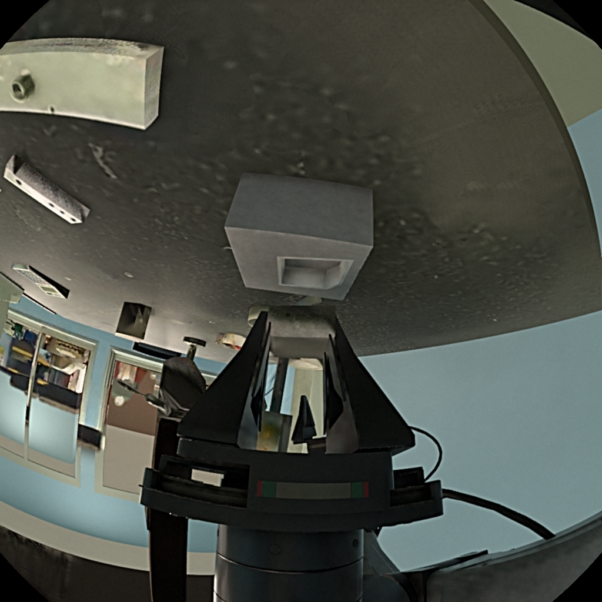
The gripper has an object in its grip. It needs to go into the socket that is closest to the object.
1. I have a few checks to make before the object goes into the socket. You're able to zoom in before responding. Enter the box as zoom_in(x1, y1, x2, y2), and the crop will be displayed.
zoom_in(250, 220, 400, 370)
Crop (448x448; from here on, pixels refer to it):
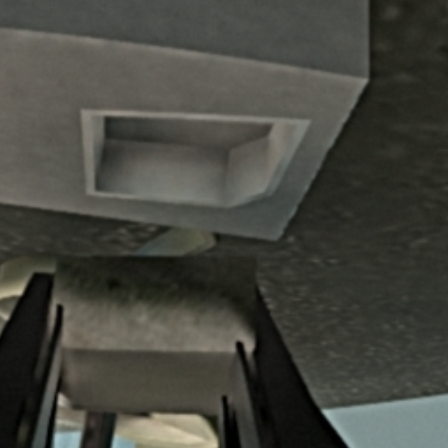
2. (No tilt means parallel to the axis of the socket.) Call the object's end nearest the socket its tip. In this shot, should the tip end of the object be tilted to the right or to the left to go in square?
It should be tilted to the right.
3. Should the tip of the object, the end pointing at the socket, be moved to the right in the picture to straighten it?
Yes
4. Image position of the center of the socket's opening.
(184, 161)
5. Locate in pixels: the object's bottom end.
(149, 285)
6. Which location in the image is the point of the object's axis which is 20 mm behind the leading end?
(143, 392)
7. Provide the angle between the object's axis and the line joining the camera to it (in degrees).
72 deg
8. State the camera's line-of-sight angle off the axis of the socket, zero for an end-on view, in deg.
65 deg
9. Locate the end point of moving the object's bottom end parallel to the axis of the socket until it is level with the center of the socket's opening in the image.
(167, 159)
